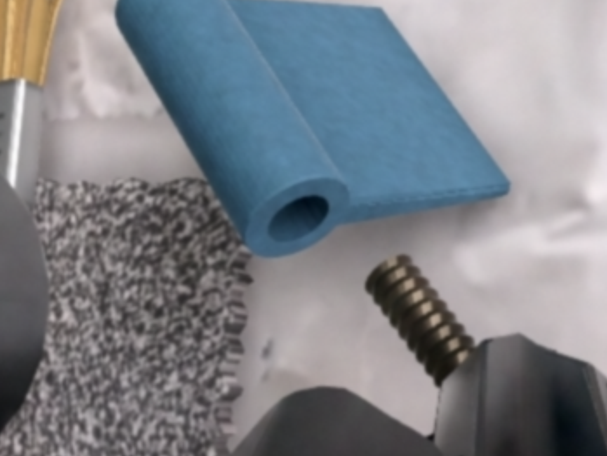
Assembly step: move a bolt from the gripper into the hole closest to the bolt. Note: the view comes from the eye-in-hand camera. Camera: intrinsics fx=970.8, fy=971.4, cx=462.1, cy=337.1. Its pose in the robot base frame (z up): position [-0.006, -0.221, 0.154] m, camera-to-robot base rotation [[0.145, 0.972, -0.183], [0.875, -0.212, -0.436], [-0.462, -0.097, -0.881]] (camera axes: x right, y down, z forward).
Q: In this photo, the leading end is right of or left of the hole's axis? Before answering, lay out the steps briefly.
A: Leading end at (389, 275), hole at (298, 219)
Gap along the axis ≈ 13.5 mm
Pushed straight in, it lands at (346, 208)
Its miss has a component of 45.7 px right
Scale that way ≈ 6.67 px/mm
Offset = 45.7 / 6.67 = 6.9 mm
Answer: Right

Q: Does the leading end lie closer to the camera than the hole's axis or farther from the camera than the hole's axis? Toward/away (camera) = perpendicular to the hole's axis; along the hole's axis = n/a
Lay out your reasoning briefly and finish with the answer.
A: Leading end at (389, 275), hole at (298, 219)
Gap along the axis ≈ 13.5 mm
Pushed straight in, it lands at (346, 208)
Its miss has a component of 15.9 px farther from the camera
Scale that way ≈ 3.53 px/mm
Offset = 15.9 / 3.53 = 4.5 mm
Answer: Farther

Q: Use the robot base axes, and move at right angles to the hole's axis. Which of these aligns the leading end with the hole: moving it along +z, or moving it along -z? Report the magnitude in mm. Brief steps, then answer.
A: Move right ≈ -6.9 mm, along [-0.41, 0.83, -0.39]
Move farther from the camera ≈ -4.5 mm, along [0.17, -0.35, -0.92]
z: -6.9 × -0.39 + -4.5 × -0.92 = 6.8 mm
Answer: +z, 6.8 mm

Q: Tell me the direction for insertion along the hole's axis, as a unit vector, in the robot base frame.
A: [-0.90, -0.44, 0.00]

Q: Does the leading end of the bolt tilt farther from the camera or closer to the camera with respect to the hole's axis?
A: Farther

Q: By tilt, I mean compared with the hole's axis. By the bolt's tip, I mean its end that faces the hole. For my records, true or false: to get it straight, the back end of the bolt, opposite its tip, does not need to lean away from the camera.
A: False

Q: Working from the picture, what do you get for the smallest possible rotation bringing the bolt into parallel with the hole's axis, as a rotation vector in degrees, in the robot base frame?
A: [-1, 3, -5]

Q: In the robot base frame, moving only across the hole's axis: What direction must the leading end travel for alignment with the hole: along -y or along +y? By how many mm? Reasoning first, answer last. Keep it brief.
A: Move right ≈ -6.9 mm, along [-0.41, 0.83, -0.39]
Move farther from the camera ≈ -4.5 mm, along [0.17, -0.35, -0.92]
y: -6.9 × 0.83 + -4.5 × -0.35 = -4.2 mm
Answer: -y, 4.2 mm
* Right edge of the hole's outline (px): (327, 201)
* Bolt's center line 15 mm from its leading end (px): (444, 348)
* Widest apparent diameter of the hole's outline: 68 px
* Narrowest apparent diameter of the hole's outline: 36 px
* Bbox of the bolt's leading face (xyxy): [365, 254, 413, 295]
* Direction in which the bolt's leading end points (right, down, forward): [-0.55, -0.72, 0.43]
